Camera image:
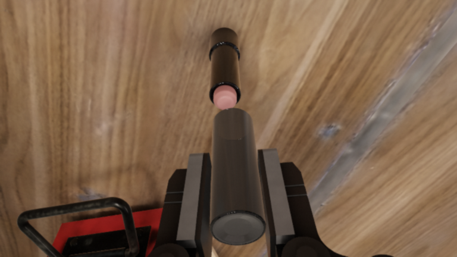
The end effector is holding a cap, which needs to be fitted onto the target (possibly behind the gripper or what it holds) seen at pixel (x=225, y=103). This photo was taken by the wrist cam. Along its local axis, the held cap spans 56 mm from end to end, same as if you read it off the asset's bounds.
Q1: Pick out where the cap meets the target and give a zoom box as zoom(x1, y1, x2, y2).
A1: zoom(150, 70, 270, 190)
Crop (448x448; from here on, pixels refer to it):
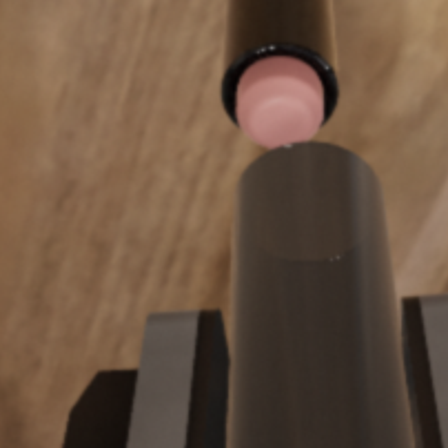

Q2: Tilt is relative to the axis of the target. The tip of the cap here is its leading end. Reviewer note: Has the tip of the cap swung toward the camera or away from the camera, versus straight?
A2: The tip has swung 4° away from the camera.

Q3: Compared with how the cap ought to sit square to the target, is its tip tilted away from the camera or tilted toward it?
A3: Away from the camera

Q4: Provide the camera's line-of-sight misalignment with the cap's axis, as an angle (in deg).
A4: 37

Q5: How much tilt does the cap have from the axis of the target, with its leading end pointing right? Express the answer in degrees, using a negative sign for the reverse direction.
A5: 0

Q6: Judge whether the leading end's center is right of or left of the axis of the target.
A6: right

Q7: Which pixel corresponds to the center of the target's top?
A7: (280, 125)

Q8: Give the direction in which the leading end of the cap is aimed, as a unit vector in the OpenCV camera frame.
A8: [-0.02, -0.60, 0.80]

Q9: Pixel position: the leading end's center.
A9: (308, 204)

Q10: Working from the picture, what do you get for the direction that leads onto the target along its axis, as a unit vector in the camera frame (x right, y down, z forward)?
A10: [-0.02, -0.65, 0.76]

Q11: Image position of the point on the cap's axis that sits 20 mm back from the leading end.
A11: (313, 313)

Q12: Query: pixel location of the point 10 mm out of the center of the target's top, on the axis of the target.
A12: (281, 173)

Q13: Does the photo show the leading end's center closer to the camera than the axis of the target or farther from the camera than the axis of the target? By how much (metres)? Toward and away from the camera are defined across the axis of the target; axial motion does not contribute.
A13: 0.0021 m farther
